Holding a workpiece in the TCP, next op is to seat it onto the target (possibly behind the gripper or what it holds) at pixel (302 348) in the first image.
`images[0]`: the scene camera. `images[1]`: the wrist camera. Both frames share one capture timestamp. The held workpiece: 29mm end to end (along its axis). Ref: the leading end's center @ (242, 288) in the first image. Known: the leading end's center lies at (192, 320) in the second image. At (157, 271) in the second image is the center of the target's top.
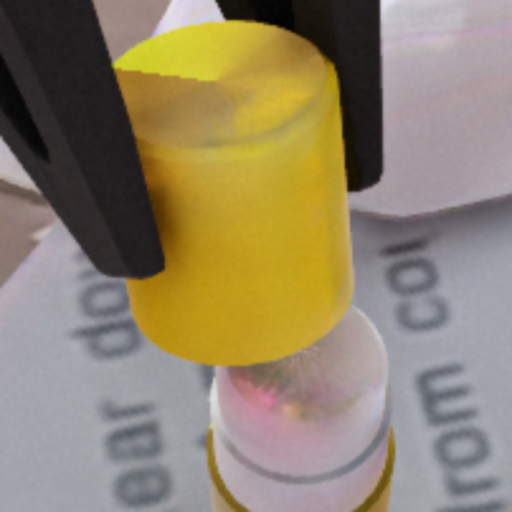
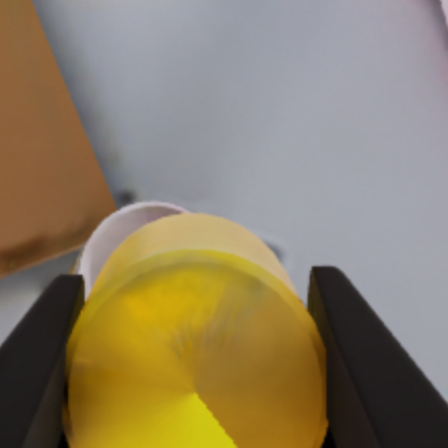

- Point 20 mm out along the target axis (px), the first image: (303, 265)
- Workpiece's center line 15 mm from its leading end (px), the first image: (228, 186)
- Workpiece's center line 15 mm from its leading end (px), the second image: (193, 352)
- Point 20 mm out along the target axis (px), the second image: (173, 239)
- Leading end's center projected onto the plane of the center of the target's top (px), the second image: (185, 328)
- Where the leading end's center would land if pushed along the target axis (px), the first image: (243, 317)
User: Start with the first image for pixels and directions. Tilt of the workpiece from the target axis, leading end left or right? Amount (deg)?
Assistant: 4.5° right
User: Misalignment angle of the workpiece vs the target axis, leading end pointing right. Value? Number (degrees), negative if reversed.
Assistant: 4.5
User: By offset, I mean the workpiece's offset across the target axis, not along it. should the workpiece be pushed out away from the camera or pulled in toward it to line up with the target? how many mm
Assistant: pulled in toward the camera, 4.2 mm
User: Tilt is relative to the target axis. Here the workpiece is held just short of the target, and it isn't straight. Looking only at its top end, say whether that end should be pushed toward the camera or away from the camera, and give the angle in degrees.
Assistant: Toward the camera, 20.5°
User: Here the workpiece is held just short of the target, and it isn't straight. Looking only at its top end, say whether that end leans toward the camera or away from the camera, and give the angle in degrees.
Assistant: Away from the camera, 20.5°
